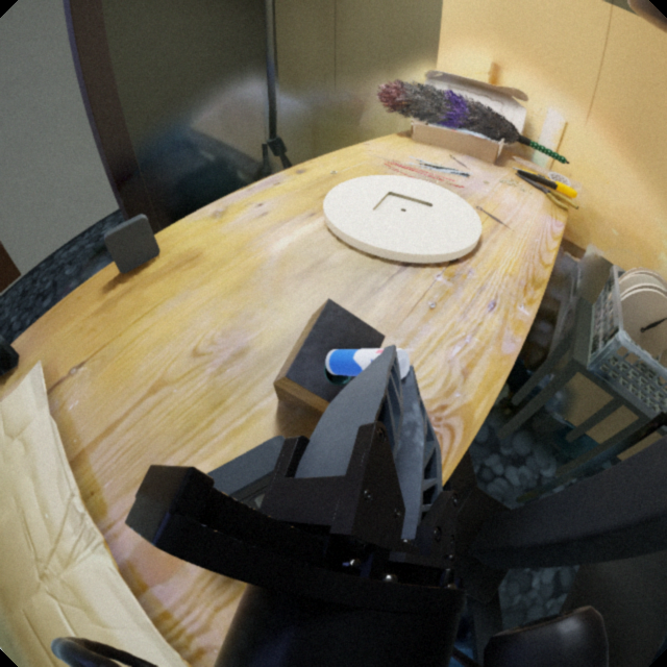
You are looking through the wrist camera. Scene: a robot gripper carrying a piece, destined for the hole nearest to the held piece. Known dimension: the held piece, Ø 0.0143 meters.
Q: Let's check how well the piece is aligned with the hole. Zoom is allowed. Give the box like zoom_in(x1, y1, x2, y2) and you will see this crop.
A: zoom_in(290, 310, 400, 420)
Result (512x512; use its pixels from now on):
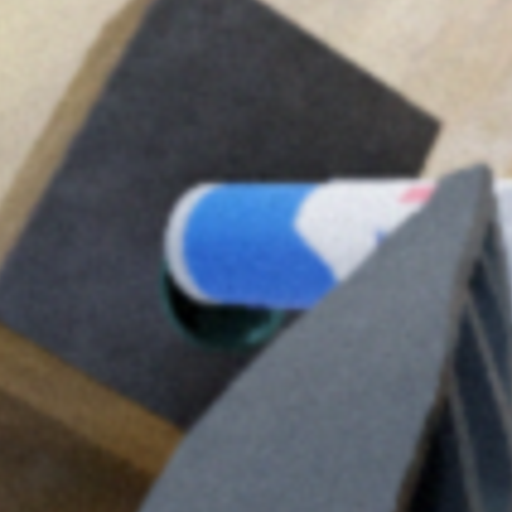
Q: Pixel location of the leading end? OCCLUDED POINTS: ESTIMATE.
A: (207, 242)
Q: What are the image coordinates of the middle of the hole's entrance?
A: (224, 285)
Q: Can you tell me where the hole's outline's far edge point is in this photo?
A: (276, 263)
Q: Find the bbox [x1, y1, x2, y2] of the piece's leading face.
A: [161, 184, 252, 301]
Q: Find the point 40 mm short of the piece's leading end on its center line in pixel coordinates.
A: (449, 250)
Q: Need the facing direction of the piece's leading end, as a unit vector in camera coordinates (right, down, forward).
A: [-0.62, 0.05, 0.78]
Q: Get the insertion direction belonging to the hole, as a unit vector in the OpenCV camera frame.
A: [-0.36, 0.25, 0.90]
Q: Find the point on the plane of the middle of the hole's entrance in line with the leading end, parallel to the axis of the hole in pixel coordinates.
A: (189, 251)
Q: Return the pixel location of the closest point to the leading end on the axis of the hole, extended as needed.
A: (243, 278)
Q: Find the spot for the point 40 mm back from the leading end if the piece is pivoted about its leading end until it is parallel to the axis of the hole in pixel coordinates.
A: (355, 173)
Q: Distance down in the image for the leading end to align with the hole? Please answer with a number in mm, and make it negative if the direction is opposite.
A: 5.8
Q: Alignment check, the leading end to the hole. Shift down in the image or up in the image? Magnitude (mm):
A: down, 5.8 mm
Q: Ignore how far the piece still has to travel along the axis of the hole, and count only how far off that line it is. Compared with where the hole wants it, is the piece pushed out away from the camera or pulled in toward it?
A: Pulled in
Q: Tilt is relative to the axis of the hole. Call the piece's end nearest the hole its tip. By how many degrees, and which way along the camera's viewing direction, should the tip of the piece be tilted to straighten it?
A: 12° away from the camera
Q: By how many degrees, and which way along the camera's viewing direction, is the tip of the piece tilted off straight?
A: 12° toward the camera
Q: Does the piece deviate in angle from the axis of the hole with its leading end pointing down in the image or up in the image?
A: up
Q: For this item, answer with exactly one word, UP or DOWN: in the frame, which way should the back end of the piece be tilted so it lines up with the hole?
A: UP
